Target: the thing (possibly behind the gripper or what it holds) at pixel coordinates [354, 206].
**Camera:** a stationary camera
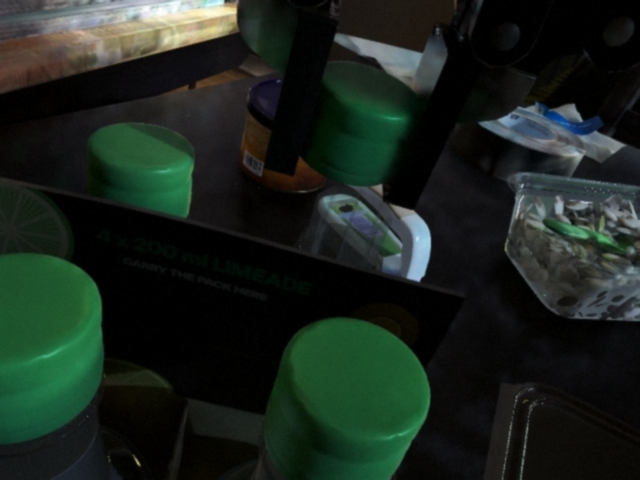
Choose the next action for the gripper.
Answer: Swing the grasped cap's back end 4° to the left and 5° away from the viewer, pivoting on its lower end. Move the grasped cap 6.3 mm to the right. Then slide it straight on.
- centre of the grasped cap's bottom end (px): (344, 155)
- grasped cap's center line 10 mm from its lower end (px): (357, 119)
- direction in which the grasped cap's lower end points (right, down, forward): [-0.27, 0.72, 0.64]
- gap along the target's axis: 12.7 mm
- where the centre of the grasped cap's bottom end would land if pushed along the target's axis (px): (332, 198)
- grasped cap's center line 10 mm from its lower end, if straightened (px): (355, 117)
